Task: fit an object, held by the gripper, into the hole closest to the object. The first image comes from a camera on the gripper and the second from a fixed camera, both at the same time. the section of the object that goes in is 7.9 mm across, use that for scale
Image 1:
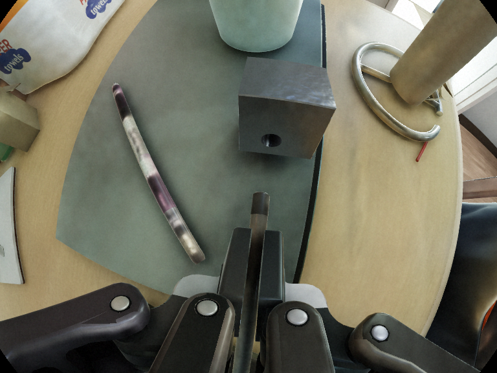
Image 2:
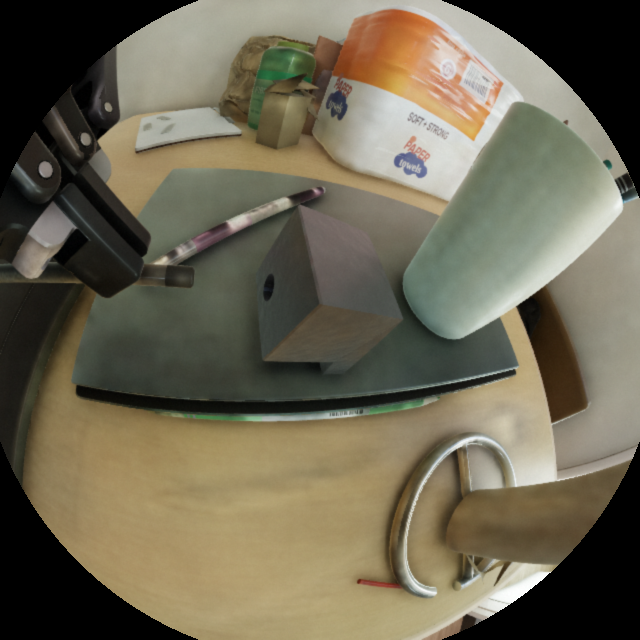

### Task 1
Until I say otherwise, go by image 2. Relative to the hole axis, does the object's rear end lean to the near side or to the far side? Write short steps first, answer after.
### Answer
If it were straight, the object would be seen about 88° from end-on
It's seen about 93° from end-on
Its rear end leans 93 - 88 = 5° to the far side, so its leading end points to the near side
So: Far side
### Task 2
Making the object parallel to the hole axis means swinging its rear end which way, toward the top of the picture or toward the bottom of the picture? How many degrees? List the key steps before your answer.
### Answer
Leading end at [194, 277]
50 mm back along its center line: [75, 272]
If it were straight, that would be at [71, 261]
The difference has a component of 11.3 px toward the bottom of the picture
At about 2.82 px/mm, that's 11.3 / 2.82 = 4.0 mm
Its rear end leans asin(4.0 / 50) = 5° that way, so its leading end points toward the top of the picture
So: 5° up
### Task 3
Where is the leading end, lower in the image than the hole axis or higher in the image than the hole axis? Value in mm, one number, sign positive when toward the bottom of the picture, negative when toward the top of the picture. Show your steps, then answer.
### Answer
Leading end at [194, 277], hole at [268, 287]
Gap along the axis ≈ 27.5 mm
Pushed straight in, it lands at [263, 288]
Its miss has a component of 2.3 px toward the bottom of the picture
Scale that way ≈ 2.61 px/mm
Offset = 2.3 / 2.61 = 0.9 mm
So: 0.9
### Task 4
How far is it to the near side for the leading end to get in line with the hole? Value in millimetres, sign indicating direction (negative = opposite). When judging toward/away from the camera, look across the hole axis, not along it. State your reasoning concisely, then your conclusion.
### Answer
Image 2: leading end at [194, 277], hole at [268, 287]
Image 1: leading end at [261, 193], hole at [271, 140]
Let g be the gap along the axis, d the offset away from image 2's camera, and s the offset downward in image 2
s ≈ 0.9 mm
In image 2 it looks 27.5 mm out along the axis: 0.94 g + 0.35 d = 27.5
In image 1 it looks -2.7 mm across the axis (right is positive): -0.68 d + 0.73 s = -2.7
Solving: g = 27.4 mm, d = 4.9 mm
So: 4.9
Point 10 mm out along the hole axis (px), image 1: [270, 156]
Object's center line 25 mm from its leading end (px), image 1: [255, 248]
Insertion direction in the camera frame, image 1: [0.11, -0.90, 0.43]
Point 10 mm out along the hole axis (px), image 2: [243, 282]
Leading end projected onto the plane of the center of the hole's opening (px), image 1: [265, 145]
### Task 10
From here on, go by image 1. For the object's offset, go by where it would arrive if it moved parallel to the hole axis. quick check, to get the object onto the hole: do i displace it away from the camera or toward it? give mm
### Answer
toward the camera, 4.2 mm
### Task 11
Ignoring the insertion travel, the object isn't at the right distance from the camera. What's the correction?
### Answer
Bring it closer to the camera.
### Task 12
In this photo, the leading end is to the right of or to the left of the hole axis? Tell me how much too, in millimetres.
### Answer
2.6 mm left
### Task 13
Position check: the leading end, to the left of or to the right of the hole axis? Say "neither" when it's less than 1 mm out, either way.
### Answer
Left
